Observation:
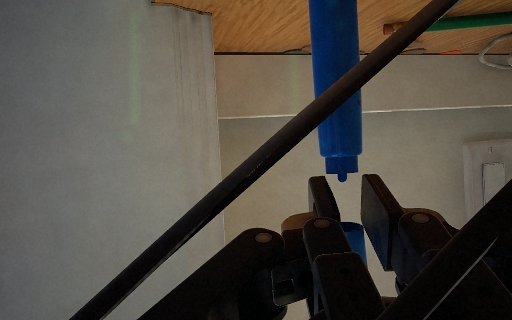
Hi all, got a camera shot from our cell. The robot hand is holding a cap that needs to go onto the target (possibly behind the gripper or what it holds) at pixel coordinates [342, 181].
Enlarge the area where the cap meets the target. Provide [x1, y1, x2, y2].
[290, 150, 390, 250]
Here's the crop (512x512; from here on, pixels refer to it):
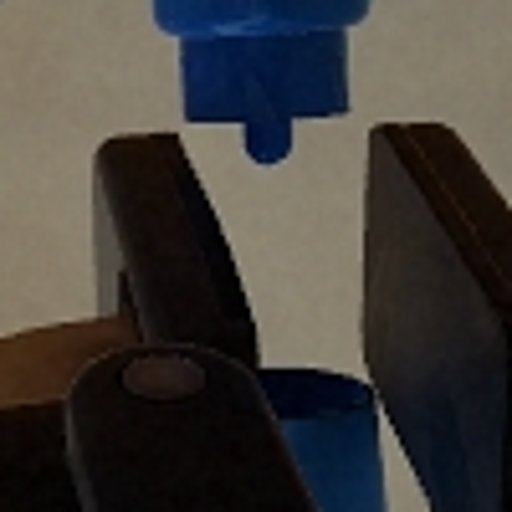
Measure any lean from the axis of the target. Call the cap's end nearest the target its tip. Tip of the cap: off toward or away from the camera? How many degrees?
Toward, 5°
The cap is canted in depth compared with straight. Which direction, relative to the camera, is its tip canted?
Toward the camera
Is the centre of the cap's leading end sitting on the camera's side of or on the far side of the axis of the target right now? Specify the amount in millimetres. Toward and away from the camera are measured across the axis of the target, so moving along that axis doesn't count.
Hard to tell from this view: probably between 3 mm to the far side and 22 mm to the far side. A closer look or another angle would help.
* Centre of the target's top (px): [269, 162]
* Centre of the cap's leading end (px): [281, 390]
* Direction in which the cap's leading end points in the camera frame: [-0.05, -0.99, -0.12]
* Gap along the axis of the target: 19 mm
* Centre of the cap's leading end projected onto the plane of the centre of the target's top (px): [268, 152]
